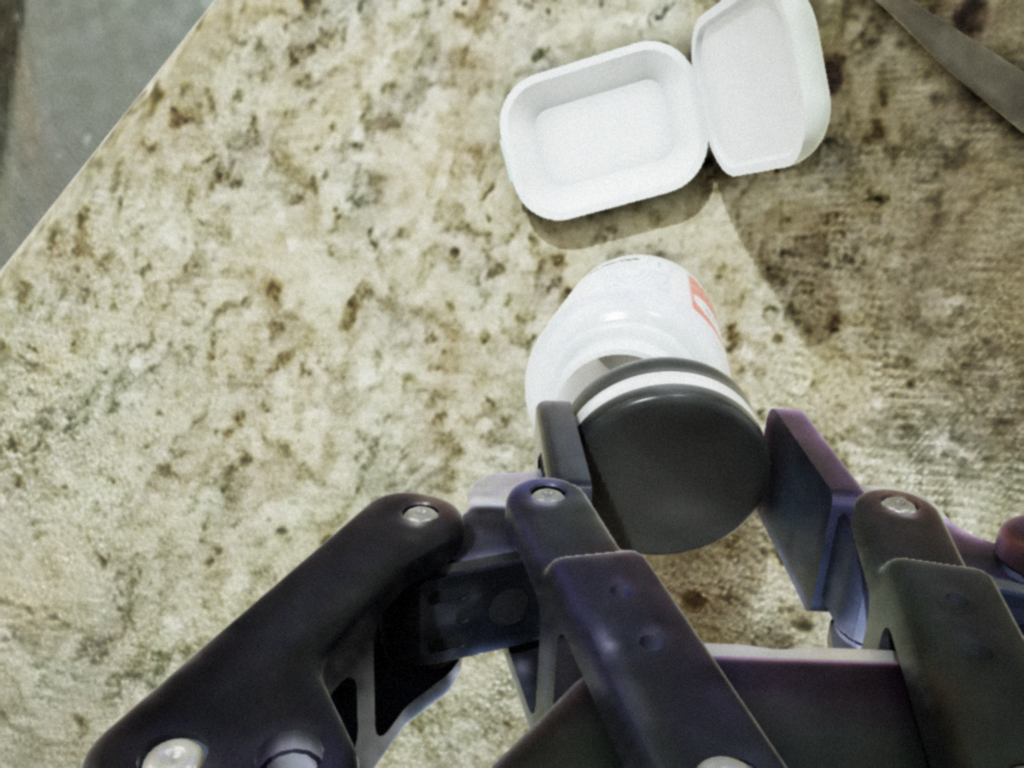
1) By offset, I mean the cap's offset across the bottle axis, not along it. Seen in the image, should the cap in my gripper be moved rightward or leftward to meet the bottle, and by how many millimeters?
Leftward, 8.2 mm

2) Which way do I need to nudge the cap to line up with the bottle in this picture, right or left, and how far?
Left, 8.2 mm

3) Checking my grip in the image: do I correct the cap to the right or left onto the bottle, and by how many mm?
Left, 8.2 mm

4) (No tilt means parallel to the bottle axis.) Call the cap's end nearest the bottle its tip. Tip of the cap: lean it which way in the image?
Right

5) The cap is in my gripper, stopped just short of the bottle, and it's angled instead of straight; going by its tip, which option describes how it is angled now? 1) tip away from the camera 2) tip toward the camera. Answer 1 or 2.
2

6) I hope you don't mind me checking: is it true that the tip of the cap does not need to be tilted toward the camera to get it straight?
Yes
